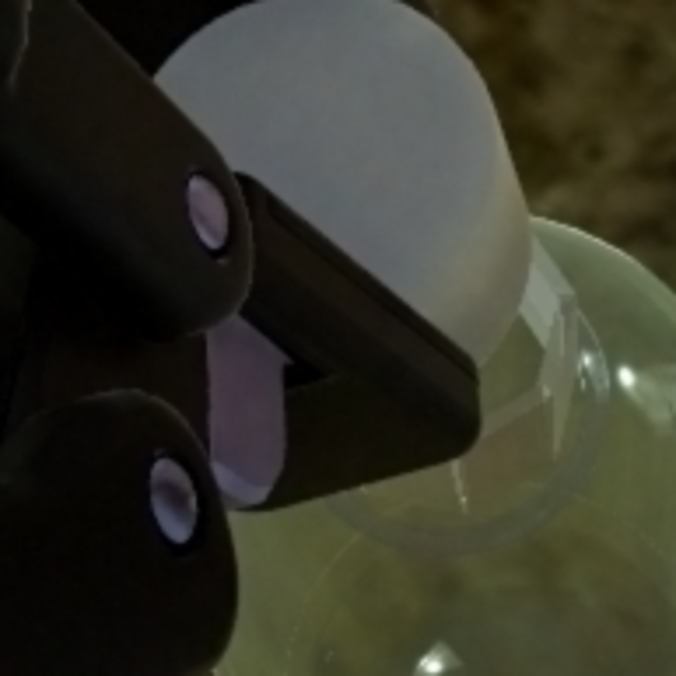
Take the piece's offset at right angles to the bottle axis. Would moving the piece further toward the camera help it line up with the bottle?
Yes
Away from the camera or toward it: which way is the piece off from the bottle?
away
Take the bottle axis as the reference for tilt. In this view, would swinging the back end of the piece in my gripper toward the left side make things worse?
Yes
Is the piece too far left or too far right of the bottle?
left
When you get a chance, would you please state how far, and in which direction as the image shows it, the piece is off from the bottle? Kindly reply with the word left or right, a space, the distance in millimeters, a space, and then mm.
left 5 mm
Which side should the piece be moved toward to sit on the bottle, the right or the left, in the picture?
right
